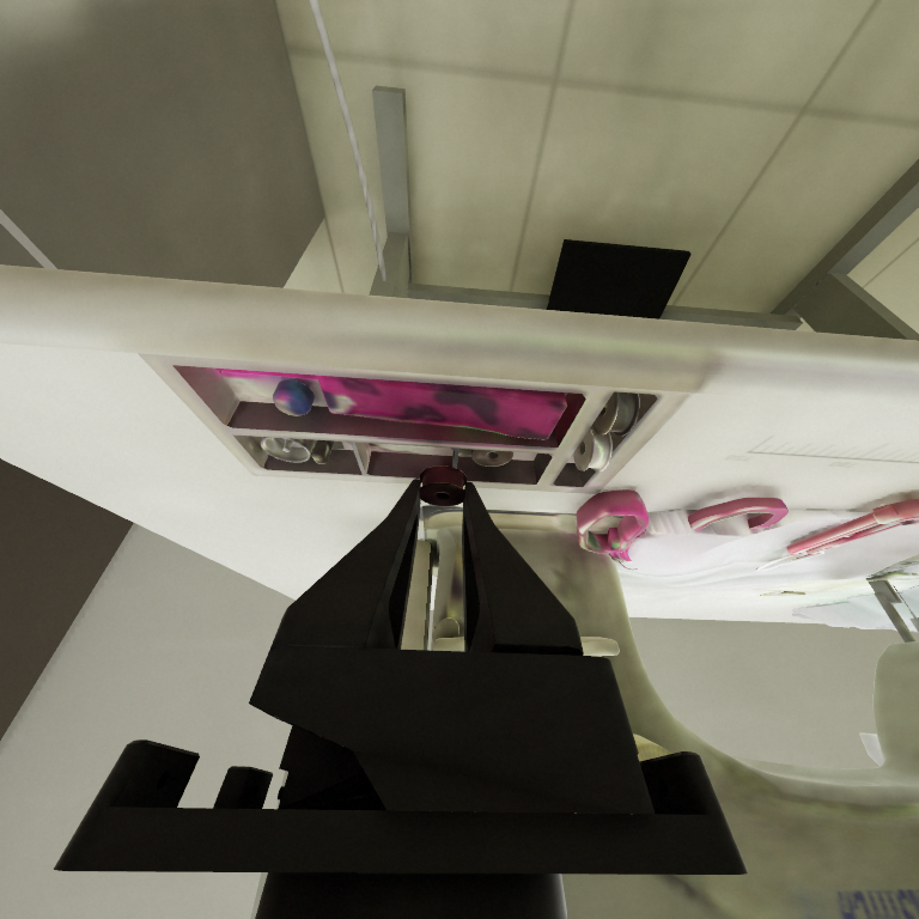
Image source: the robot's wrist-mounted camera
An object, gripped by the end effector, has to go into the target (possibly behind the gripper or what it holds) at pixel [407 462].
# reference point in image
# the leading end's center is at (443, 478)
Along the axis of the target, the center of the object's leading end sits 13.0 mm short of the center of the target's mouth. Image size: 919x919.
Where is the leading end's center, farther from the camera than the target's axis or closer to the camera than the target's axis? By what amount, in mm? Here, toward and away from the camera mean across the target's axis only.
Closer, 10.9 mm
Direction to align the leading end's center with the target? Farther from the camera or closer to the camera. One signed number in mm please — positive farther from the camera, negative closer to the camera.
10.9
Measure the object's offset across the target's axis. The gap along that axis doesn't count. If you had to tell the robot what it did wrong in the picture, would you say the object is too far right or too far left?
I'd say it's too far right.
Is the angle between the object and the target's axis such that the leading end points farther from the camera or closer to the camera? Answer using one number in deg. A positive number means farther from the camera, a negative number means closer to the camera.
1
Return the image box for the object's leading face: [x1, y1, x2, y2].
[419, 465, 467, 489]
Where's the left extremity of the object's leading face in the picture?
(419, 475)
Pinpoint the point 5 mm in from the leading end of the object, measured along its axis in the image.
(442, 488)
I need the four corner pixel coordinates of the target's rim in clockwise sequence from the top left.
(354, 442), (455, 448), (451, 480), (366, 475)
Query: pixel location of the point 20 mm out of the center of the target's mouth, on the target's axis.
(402, 500)
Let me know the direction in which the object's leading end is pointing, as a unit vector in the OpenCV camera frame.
[0.04, -0.83, 0.56]
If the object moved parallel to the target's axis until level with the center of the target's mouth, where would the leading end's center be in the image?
(444, 453)
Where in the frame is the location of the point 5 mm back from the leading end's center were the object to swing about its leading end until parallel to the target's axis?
(442, 488)
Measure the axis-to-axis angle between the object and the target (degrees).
1°
